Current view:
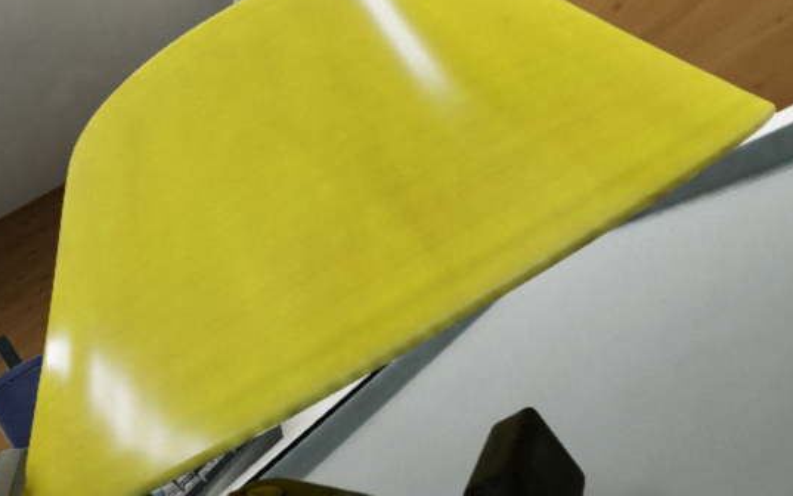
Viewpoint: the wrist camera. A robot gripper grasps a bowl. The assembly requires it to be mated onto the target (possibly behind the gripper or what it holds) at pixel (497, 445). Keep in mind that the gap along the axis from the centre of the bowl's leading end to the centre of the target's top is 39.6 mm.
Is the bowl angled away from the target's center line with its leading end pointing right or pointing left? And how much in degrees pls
Left, 8°
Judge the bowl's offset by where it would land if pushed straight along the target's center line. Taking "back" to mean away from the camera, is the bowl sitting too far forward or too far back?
too far forward
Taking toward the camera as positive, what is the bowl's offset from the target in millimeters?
3.5 mm
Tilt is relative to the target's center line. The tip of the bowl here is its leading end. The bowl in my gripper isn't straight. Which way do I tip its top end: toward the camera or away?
Toward the camera.
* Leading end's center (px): x=414, y=303
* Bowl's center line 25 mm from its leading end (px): x=367, y=217
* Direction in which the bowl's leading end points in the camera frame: [0.48, 0.85, -0.22]
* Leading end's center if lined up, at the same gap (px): x=400, y=313
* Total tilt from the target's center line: 9°
